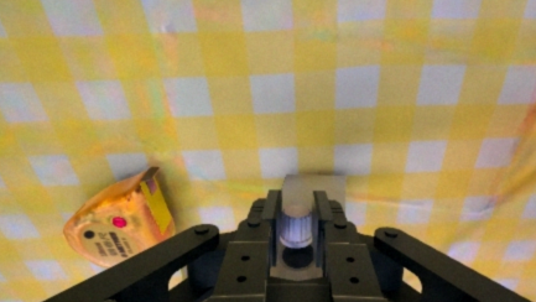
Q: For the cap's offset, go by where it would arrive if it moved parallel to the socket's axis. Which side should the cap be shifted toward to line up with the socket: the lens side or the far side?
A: the lens side

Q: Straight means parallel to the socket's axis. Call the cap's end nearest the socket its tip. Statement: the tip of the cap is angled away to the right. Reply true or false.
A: false

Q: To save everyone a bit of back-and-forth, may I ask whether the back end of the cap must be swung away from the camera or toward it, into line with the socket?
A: Toward

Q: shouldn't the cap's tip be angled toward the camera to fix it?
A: no

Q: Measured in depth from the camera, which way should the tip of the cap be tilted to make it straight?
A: Away from the camera
